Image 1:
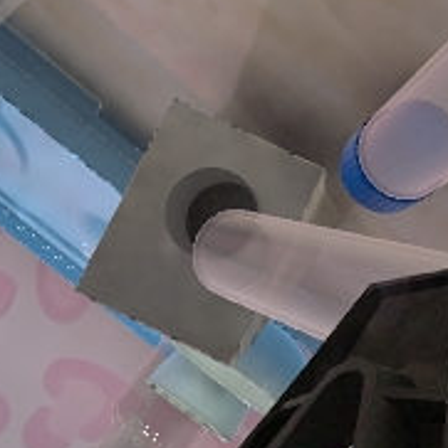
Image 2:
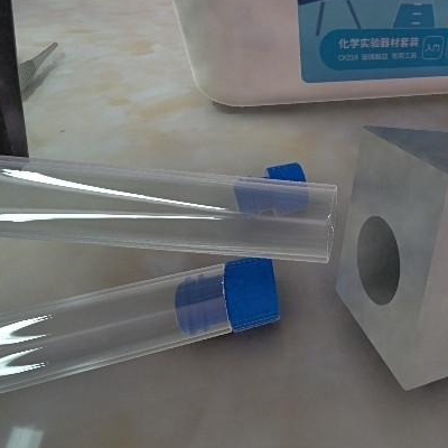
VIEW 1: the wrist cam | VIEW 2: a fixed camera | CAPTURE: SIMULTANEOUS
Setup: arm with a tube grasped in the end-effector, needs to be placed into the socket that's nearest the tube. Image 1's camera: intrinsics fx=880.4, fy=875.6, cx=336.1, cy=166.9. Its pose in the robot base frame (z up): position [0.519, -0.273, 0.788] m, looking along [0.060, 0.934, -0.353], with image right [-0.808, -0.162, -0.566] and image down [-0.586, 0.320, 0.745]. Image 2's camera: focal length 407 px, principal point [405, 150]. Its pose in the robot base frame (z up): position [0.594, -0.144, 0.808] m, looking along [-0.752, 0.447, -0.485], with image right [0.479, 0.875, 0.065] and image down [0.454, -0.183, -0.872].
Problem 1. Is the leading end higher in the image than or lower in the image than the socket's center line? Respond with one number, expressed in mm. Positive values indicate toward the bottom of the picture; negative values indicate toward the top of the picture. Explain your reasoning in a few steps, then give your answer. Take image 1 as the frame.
Leading end at [234, 253], socket at [211, 213]
Gap along the axis ≈ 6.9 mm
Pushed straight in, it lands at [238, 254]
Its miss has a component of 41.0 px toward the bottom of the picture
Scale that way ≈ 5.51 px/mm
Offset = 41.0 / 5.51 = 7.4 mm
Final answer: 7.4

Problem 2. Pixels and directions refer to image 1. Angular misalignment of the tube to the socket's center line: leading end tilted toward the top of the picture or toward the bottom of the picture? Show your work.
Leading end at [234, 253]
30 mm back along its center line: [312, 277]
If it were straight, that would be at [213, 246]
The difference has a component of 30.4 px toward the bottom of the picture
At about 7.11 px/mm, that's 30.4 / 7.11 = 4.3 mm
Its rear end leans asin(4.3 / 30) = 8° that way, so its leading end points toward the top of the picture
Final answer: up

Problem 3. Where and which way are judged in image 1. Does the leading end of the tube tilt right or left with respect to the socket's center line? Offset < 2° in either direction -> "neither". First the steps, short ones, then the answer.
Leading end at [234, 253]
30 mm back along its center line: [312, 277]
If it were straight, that would be at [213, 246]
The difference has a component of 97.0 px right
At about 7.12 px/mm, that's 97.0 / 7.12 = 13.6 mm
Its rear end leans asin(13.6 / 30) = 27° that way, so its leading end points left
Final answer: left

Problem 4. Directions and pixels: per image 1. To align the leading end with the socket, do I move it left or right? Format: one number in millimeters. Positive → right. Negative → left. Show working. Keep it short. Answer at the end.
Leading end at [234, 253], socket at [211, 213]
Gap along the axis ≈ 6.9 mm
Pushed straight in, it lands at [238, 254]
Its miss has a component of 27.4 px right
Scale that way ≈ 5.54 px/mm
Offset = 27.4 / 5.54 = 4.9 mm
Final answer: -4.9
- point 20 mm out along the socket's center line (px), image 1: [196, 203]
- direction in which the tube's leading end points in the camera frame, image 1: [-0.47, -0.03, 0.88]
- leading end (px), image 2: [332, 223]
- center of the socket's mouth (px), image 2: [376, 259]
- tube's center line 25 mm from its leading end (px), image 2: [201, 212]
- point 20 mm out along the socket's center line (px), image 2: [272, 273]
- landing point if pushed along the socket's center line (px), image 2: [363, 221]

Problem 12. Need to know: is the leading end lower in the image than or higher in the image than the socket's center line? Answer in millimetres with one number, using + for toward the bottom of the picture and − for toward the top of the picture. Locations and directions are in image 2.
-7.8

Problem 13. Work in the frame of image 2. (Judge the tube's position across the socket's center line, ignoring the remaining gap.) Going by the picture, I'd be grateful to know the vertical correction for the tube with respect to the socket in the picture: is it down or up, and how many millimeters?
Down, 7.8 mm
